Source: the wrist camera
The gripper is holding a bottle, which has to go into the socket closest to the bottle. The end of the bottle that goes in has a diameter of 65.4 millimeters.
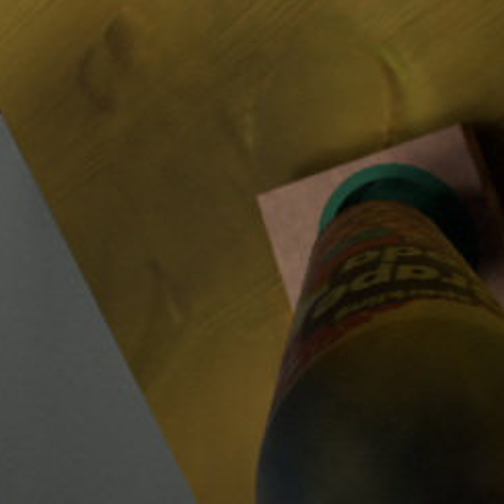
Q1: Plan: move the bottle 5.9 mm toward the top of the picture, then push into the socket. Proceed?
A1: Not yet. Tilt the bottle's rear end 21° left, pivoting on its leading end. Then make that move, and slide it straight in.
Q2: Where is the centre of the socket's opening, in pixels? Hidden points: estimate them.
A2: (394,246)
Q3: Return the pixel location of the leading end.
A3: (380,270)
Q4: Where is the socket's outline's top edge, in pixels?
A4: (394,177)
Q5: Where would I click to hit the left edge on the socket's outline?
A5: (329,241)
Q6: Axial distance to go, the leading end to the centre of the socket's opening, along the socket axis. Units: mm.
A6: Can't tell exactly at this size: about 10 to 37 mm. A closer look would settle it.
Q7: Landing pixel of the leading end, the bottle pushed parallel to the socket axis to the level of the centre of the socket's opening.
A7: (392,258)
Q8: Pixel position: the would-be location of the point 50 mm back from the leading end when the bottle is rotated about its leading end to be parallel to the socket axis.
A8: (339,311)
